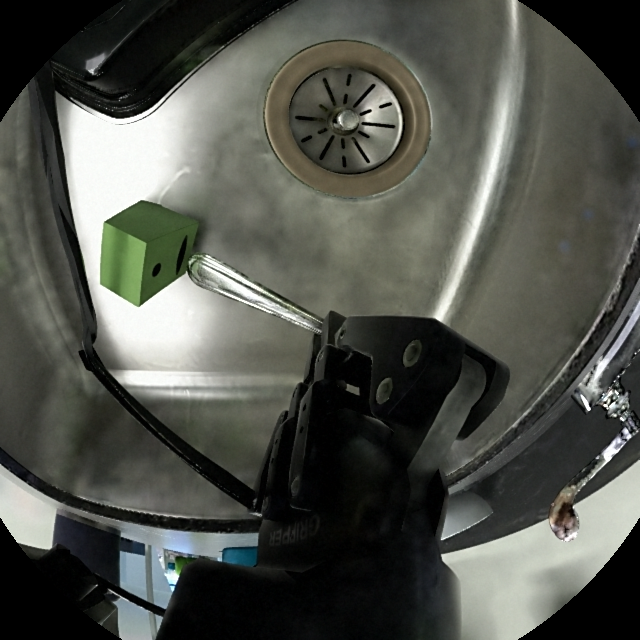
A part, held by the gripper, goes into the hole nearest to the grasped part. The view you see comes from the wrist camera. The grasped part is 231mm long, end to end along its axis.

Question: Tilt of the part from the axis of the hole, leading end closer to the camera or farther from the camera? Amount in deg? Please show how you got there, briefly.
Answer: If it were straight, the part would be seen about 67° from end-on
It's seen about 67° from end-on
Its tail end leans 67 - 67 = 0°
Final answer: 0°
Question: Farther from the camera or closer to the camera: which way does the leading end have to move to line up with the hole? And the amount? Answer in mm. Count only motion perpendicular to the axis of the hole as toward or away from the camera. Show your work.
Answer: Leading end at (187, 262), hole at (181, 255)
Gap along the axis ≈ 6.0 mm
Pushed straight in, it lands at (179, 258)
Its miss has a component of 0.1 px closer to the camera
Scale that way ≈ 0.66 px/mm
Offset = 0.1 / 0.66 = 0.2 mm
Final answer: farther, 0.2 mm
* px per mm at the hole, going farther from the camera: 0.7
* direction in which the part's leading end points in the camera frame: [-0.89, -0.43, -0.15]
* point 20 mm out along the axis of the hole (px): (208, 268)
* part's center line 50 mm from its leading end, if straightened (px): (259, 297)
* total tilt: 0°
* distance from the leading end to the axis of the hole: 2.0 mm
